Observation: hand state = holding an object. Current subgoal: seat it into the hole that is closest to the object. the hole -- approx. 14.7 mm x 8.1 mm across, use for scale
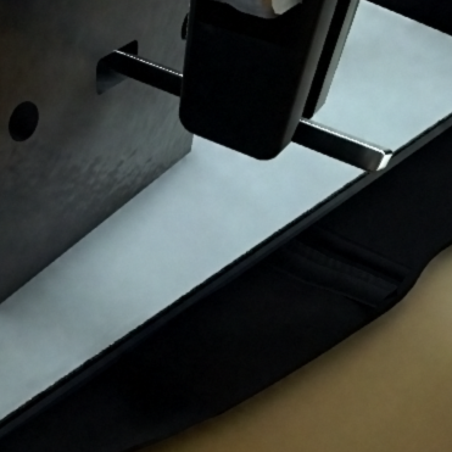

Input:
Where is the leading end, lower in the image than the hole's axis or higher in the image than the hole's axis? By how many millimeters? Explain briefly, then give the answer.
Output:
Leading end at (121, 61), hole at (117, 67)
Gap along the axis ≈ 1.9 mm
Pushed straight in, it lands at (114, 58)
Its miss has a component of 7.0 px toward the top of the picture
Scale that way ≈ 4.91 px/mm
Offset = 7.0 / 4.91 = 1.4 mm
So: 1.4 mm higher
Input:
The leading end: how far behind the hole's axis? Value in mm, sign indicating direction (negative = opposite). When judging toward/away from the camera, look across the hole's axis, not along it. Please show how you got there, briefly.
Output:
Leading end at (121, 61), hole at (117, 67)
Gap along the axis ≈ 1.9 mm
Pushed straight in, it lands at (114, 58)
Its miss has a component of 5.5 px toward the viewer
Scale that way ≈ 2.55 px/mm
Offset = 5.5 / 2.55 = 2.2 mm
So: -2.2
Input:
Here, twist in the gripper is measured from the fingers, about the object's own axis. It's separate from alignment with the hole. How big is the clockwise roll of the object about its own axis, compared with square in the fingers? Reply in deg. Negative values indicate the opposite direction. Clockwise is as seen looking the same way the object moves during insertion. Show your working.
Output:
Across its leading end, its midline runs from (119, 70) to (124, 51)
Square in the fingers, that would run from (121, 70) to (121, 52)
So it's rolled about 28° clockwise
So: 28
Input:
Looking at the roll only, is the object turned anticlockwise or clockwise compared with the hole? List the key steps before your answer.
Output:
Across its leading end, its midline runs from (119, 70) to (124, 51)
Matched to the hole, that would run from (121, 70) to (121, 52)
So it's rolled about 26° clockwise
So: clockwise
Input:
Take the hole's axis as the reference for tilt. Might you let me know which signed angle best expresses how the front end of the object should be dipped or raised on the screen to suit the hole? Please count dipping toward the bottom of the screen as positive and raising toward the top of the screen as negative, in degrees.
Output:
-2°
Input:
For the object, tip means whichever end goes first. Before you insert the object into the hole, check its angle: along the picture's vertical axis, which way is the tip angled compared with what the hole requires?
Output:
Down
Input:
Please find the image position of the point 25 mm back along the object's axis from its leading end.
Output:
(219, 98)
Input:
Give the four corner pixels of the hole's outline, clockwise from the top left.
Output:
(96, 61), (138, 37), (136, 72), (96, 97)
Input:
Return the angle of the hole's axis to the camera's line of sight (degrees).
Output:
56
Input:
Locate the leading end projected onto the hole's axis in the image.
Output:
(124, 70)
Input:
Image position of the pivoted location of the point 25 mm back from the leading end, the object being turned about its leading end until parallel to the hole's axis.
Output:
(217, 104)
